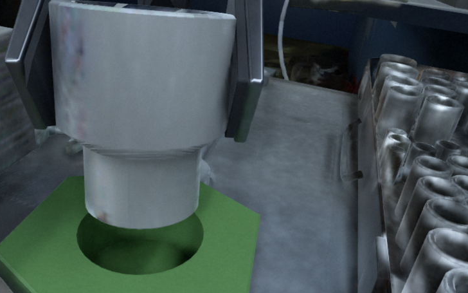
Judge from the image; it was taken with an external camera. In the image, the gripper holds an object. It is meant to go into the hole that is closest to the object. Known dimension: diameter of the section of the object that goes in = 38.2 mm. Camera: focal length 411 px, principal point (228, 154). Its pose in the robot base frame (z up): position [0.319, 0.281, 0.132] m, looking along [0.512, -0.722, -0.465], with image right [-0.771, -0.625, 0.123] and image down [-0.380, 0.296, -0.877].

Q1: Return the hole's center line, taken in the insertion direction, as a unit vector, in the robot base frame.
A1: [0.00, 0.00, -1.00]

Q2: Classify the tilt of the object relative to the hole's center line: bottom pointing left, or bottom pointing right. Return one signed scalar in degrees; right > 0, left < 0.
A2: 0.9

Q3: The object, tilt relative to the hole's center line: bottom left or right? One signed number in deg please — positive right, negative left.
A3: 0.9

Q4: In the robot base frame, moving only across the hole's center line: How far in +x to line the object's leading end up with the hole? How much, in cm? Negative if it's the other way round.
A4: -0.34

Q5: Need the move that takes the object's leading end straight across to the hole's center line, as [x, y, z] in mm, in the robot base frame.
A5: [-3.4, 3.2, 0.0]

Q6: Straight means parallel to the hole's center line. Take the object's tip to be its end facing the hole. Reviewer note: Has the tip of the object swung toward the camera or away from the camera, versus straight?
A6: The tip has swung 7.8° toward the camera.

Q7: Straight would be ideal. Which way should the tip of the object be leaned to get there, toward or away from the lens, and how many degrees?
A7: Away from the lens, 7.8°

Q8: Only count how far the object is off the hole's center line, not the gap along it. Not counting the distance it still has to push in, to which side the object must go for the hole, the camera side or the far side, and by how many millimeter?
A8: To the camera side, 4.7 mm.

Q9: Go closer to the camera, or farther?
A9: Closer.

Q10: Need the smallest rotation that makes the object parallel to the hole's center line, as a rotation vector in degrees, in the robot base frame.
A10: [-5, -6, 0]

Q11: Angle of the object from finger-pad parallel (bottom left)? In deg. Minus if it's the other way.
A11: -0.7

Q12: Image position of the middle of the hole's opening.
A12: (142, 229)

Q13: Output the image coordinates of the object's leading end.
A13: (143, 202)

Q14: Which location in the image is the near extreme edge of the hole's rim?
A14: (140, 274)

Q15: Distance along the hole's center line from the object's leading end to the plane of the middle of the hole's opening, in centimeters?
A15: 0.83 cm

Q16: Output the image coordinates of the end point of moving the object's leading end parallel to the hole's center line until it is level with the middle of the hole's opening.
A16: (142, 221)

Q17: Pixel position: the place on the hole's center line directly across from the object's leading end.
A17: (142, 210)
